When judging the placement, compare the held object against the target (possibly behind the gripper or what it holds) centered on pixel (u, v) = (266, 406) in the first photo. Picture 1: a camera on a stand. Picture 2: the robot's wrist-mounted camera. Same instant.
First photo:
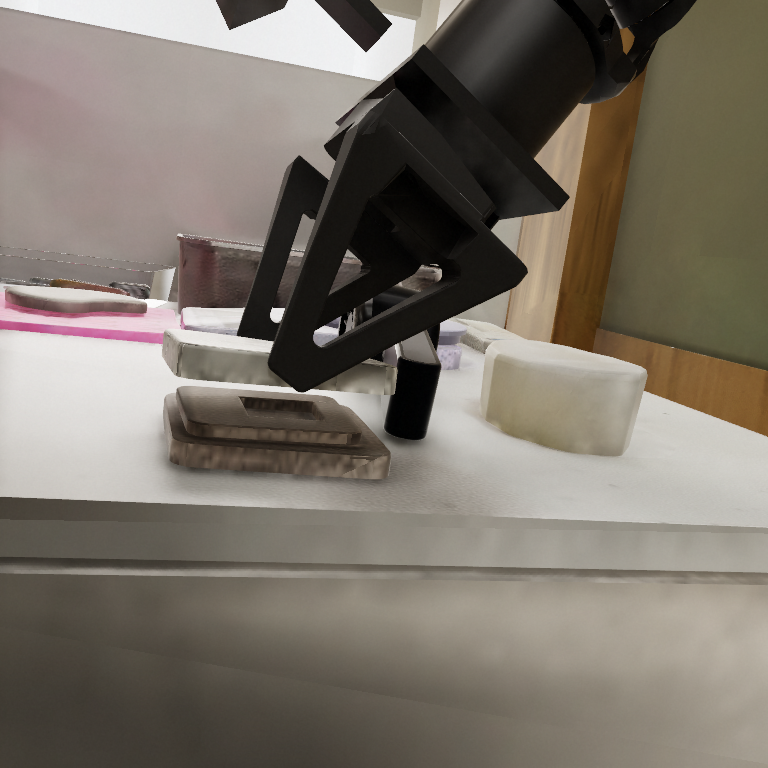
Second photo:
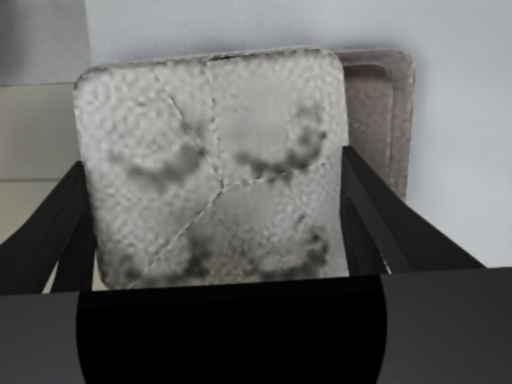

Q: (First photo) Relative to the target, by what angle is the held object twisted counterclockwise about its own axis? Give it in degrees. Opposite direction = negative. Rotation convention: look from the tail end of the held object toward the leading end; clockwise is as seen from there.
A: 3.6
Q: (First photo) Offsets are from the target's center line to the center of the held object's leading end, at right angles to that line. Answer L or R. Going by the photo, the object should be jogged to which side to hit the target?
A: L
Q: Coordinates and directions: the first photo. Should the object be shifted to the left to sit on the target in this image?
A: Yes
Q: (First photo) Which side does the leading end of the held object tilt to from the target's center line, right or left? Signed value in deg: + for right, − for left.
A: 0.7
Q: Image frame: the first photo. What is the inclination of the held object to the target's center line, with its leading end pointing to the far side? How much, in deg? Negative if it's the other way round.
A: -4.5
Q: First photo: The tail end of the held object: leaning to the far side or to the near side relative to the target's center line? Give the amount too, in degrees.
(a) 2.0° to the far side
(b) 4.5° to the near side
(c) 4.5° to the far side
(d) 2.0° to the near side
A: c
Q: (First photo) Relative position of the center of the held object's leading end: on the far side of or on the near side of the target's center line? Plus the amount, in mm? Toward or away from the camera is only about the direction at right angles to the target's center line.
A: 25.9 mm to the near side
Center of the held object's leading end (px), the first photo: (278, 373)
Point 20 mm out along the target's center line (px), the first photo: (271, 356)
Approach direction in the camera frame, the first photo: [-0.14, 0.98, 0.17]
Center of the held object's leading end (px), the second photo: (219, 180)
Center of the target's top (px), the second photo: (297, 165)
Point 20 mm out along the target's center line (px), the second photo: (302, 183)
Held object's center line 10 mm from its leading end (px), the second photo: (219, 190)
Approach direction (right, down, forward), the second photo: [0.01, -0.32, 0.95]
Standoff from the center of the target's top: 18.3 mm
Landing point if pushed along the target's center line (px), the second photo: (223, 164)
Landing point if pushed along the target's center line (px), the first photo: (272, 422)
